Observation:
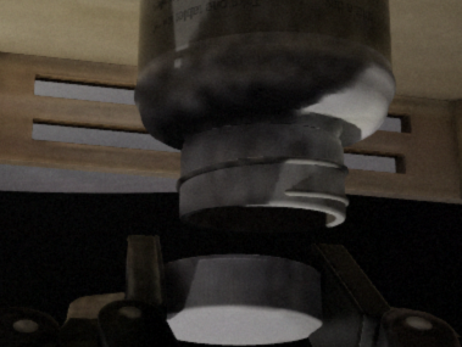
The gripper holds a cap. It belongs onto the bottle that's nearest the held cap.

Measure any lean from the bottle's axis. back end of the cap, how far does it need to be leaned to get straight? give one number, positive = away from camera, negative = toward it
+10.5°
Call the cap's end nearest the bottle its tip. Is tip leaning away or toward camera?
away
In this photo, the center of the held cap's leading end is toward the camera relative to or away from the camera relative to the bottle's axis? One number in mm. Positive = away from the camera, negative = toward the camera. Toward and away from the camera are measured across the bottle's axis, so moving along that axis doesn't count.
+15.1
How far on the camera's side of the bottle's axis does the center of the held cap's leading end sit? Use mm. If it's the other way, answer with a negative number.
-15.1
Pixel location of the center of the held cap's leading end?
[232, 280]
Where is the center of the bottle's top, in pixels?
[260, 220]
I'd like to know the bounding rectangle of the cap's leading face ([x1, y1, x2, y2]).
[147, 253, 321, 301]
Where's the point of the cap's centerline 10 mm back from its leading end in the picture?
[233, 322]
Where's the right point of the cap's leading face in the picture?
[321, 279]
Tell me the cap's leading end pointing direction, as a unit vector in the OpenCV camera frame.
[0.05, -0.92, 0.39]
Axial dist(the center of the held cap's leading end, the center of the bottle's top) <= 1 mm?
no
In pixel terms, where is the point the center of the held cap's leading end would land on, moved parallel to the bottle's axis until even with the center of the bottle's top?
[232, 231]
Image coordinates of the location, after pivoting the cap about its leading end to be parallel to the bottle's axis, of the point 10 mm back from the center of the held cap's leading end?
[232, 323]
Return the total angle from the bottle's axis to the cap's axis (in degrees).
10.7
